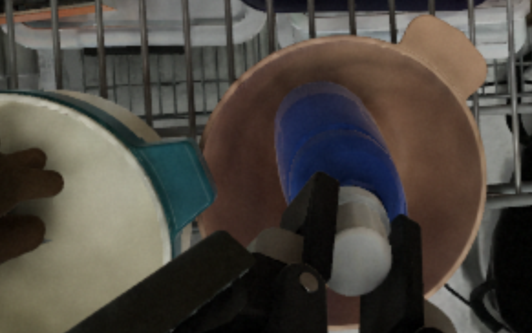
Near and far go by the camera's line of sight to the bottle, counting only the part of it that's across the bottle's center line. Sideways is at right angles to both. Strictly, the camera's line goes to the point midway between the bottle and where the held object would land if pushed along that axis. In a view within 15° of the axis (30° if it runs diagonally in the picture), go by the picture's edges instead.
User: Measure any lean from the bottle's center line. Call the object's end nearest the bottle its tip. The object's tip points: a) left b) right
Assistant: b
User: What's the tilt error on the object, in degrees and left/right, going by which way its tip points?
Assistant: 4° right
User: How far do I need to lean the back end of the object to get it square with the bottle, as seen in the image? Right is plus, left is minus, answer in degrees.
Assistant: 4°
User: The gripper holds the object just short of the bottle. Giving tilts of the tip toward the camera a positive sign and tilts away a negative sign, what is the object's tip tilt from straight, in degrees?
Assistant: +8°
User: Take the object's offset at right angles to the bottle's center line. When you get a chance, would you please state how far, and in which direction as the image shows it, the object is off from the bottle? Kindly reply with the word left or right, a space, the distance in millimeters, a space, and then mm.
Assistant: left 4 mm
